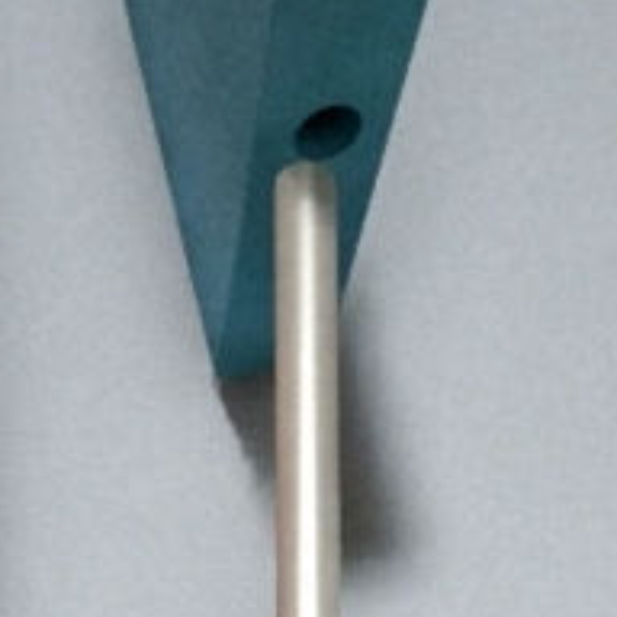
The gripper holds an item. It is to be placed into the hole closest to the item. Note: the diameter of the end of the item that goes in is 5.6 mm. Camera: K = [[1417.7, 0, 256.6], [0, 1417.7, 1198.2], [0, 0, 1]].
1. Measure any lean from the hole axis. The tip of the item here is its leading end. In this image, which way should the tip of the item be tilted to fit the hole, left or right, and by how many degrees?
Left, 11 degrees
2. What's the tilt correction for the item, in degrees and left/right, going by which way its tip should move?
11° left
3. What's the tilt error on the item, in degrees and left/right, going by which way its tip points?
11° right
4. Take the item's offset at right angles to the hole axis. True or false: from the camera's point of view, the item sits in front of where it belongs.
True
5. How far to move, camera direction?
2.3 mm away from the camera.
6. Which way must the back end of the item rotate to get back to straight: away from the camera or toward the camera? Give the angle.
Away from the camera, 11°
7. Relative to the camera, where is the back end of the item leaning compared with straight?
Toward the camera
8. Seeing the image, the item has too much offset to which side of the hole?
The left
